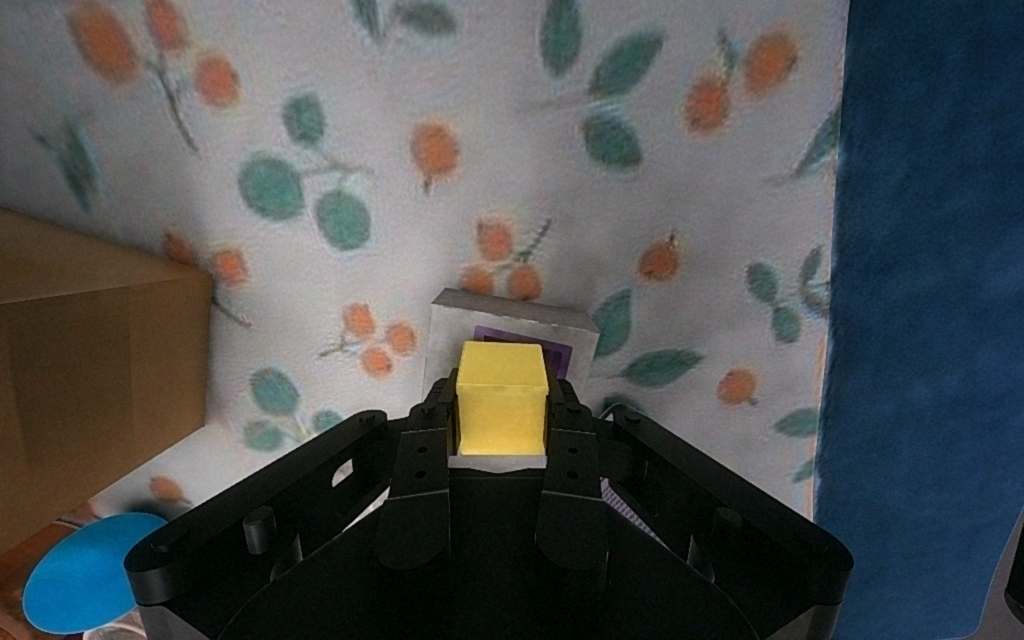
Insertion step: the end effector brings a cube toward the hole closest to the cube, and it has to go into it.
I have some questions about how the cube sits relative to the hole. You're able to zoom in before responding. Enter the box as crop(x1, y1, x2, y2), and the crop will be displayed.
crop(410, 230, 630, 450)
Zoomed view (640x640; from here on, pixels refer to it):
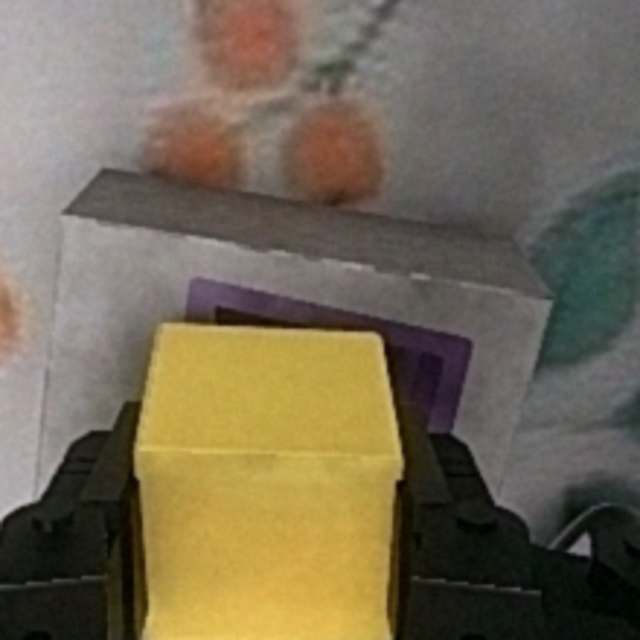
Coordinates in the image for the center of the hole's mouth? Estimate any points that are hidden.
(309, 436)
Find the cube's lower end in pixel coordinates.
(271, 420)
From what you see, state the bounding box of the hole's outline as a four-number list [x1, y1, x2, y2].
[178, 306, 448, 554]
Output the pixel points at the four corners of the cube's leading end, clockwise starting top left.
(157, 321), (382, 319), (375, 510), (171, 512)
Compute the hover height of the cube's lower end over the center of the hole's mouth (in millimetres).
4
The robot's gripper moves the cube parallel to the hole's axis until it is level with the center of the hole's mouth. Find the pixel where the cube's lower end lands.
(272, 409)
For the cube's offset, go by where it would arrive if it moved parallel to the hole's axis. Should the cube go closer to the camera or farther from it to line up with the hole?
Farther
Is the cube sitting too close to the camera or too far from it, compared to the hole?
Too close
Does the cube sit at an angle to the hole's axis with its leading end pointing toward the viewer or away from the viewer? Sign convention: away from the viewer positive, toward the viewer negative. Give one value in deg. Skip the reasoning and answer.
-6
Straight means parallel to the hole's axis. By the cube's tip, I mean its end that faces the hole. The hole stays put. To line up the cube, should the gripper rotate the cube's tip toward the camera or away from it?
Rotate the tip 6° away from the camera.
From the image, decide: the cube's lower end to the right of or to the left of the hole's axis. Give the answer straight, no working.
left
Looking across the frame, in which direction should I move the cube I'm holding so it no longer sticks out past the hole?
To the right.
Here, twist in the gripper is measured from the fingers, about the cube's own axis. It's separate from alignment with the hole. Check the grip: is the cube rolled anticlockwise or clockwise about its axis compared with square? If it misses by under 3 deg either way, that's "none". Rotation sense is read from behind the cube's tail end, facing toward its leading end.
none
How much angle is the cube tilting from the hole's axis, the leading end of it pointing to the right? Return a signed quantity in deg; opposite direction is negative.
-1
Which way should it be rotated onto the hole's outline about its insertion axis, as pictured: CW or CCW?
CW
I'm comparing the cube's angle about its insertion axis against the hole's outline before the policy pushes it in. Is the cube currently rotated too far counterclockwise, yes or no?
Yes.
